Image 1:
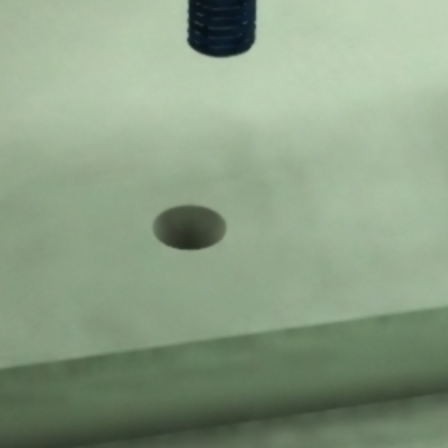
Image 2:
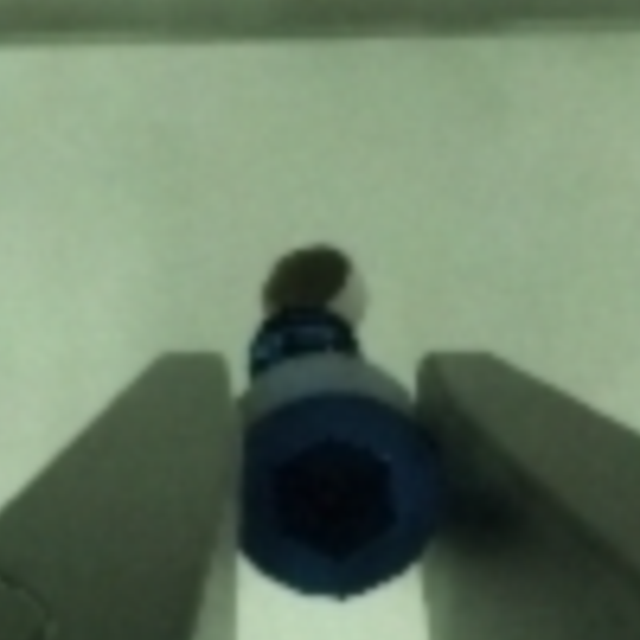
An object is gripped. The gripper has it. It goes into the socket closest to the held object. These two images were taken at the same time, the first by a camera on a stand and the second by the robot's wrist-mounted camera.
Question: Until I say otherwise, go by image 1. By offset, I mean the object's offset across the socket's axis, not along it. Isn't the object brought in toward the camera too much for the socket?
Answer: Yes

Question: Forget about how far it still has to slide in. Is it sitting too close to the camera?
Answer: Yes

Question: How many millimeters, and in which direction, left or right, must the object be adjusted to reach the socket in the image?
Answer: 3.7 mm, left

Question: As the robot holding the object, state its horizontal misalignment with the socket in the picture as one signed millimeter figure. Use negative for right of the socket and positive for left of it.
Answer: -3.7 mm

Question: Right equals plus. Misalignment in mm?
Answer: 3.7 mm
